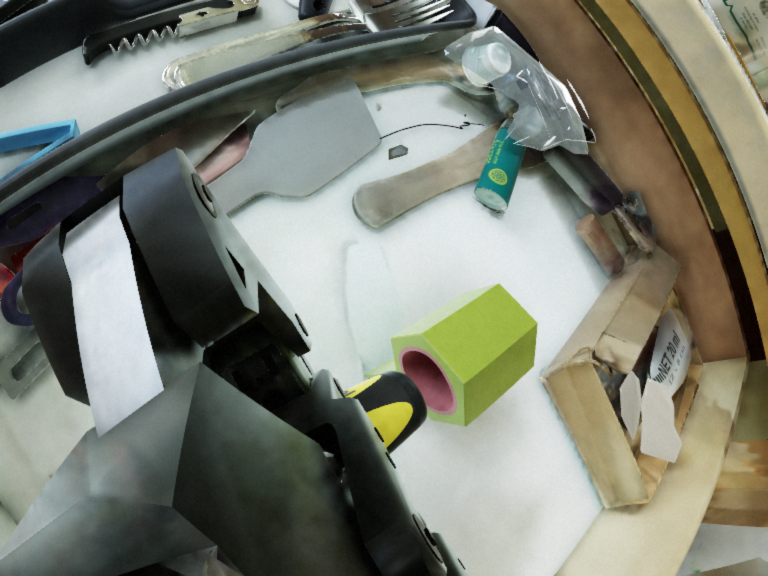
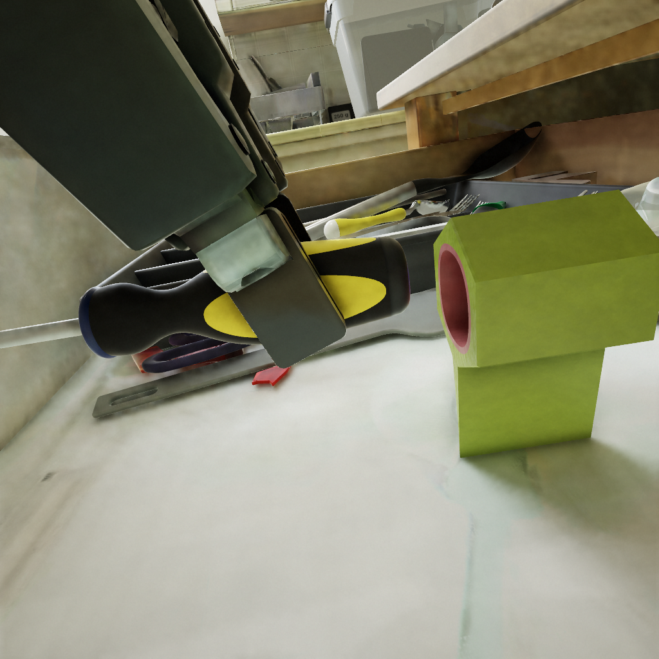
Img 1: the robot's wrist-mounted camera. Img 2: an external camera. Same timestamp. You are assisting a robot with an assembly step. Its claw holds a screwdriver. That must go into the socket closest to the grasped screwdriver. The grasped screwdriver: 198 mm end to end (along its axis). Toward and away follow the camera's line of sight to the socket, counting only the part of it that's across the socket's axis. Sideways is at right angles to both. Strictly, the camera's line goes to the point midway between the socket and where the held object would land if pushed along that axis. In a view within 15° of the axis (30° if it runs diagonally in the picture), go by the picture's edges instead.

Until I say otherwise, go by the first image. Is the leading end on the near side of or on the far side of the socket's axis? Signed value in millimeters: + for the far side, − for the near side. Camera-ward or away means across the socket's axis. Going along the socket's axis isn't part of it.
-9.7
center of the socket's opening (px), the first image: (426, 381)
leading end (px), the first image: (412, 391)
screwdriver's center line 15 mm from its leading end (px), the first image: (379, 413)
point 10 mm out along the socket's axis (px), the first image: (407, 395)
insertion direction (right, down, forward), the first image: [0.78, -0.41, 0.48]
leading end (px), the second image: (407, 273)
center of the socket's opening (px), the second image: (452, 298)
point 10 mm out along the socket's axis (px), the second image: (419, 303)
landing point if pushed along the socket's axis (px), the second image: (448, 266)
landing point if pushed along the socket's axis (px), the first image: (436, 374)
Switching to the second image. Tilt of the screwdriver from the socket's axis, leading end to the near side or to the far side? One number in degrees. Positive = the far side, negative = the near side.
-1
